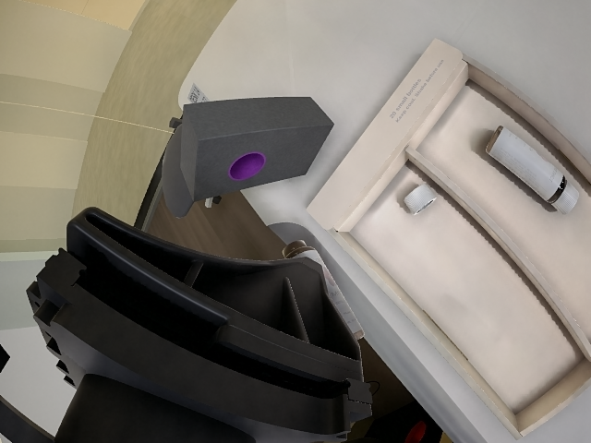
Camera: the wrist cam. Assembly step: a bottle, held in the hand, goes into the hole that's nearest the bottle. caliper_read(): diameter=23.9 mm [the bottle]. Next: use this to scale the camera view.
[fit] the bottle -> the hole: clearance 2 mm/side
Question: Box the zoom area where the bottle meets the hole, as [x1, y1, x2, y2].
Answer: [170, 140, 320, 290]
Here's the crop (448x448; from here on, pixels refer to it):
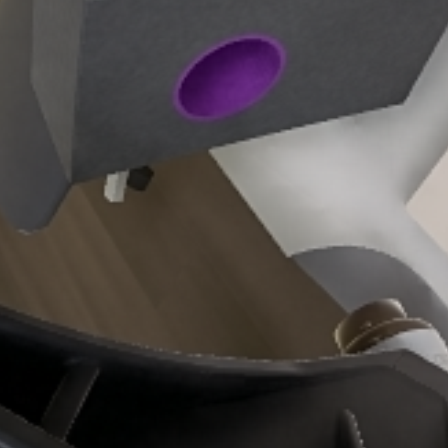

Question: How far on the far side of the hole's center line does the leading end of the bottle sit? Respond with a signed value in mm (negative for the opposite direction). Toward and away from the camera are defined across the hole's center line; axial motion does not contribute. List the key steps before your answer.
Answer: Leading end at (367, 322), hole at (230, 79)
Gap along the axis ≈ 71.5 mm
Pushed straight in, it lands at (230, 78)
Its miss has a component of 0.0 px toward the camera
Scale that way ≈ 2.23 px/mm
Offset = 0.0 / 2.23 = 0.0 mm
Answer: 0.0

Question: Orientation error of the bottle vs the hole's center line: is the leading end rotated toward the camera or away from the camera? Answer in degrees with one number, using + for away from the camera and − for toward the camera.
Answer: 12

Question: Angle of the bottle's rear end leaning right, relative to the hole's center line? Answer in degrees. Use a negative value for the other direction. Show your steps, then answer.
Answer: Leading end at (367, 322)
10 mm back along its center line: (388, 360)
If it were straight, that would be at (390, 361)
The difference has a component of 1.1 px left
At about 4.72 px/mm, that's 1.1 / 4.72 = 0.2 mm
Its rear end leans asin(0.2 / 10) = 1° that way, so its leading end points right
Answer: -1
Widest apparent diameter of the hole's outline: 111 px
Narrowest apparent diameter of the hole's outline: 62 px
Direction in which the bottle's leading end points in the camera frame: [-0.43, -0.74, 0.51]
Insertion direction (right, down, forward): [-0.49, -0.81, 0.32]
